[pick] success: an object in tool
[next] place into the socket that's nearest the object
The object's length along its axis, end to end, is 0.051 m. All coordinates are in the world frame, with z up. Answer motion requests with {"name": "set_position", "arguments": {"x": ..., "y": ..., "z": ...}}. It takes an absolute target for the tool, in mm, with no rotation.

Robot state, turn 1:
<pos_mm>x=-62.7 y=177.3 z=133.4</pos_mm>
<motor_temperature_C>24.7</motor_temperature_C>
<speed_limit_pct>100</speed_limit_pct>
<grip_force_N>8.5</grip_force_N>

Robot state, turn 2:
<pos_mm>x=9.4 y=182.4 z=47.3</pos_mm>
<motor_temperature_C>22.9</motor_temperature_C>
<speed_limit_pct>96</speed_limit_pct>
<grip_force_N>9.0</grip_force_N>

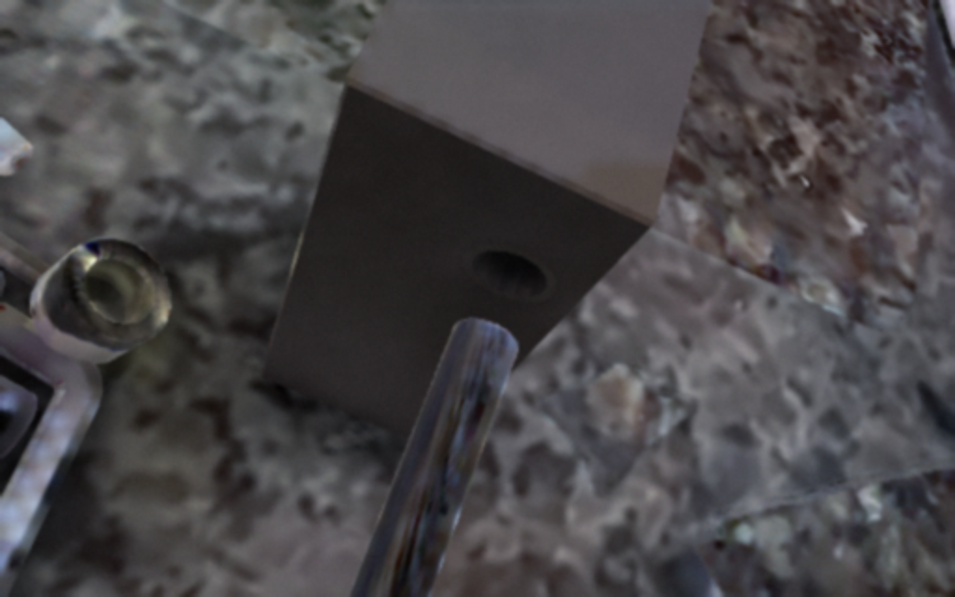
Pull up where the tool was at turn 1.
x=-62.7 y=177.3 z=133.4

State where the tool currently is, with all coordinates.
x=9.4 y=182.4 z=47.3
